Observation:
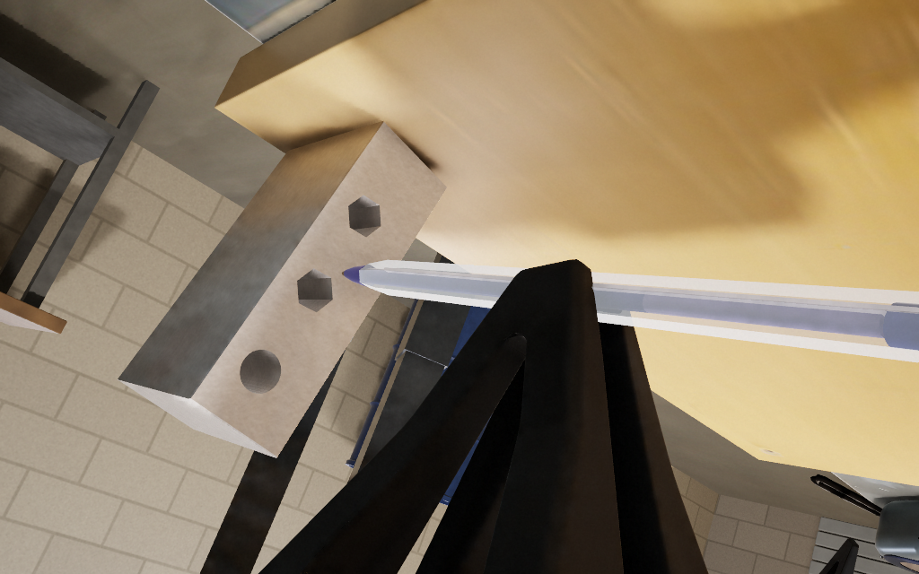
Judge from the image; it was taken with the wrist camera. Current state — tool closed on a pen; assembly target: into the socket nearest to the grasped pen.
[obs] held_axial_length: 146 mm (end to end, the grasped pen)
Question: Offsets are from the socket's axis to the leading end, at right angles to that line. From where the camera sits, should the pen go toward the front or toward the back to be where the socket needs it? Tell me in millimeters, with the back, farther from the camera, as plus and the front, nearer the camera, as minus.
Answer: -2.3 mm
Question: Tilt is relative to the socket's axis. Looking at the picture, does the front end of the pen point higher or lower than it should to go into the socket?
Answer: higher
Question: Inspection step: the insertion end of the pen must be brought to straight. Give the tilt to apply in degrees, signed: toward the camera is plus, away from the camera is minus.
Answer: 3°
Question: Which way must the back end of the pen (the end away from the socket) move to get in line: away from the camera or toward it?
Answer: Away from the camera
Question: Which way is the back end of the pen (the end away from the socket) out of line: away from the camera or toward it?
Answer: Toward it
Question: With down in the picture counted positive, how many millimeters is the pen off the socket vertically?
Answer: -4.2 mm
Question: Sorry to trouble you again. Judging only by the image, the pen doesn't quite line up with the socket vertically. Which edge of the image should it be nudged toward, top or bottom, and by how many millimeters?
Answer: Bottom, 4.2 mm
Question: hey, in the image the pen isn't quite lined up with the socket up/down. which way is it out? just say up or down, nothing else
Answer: up
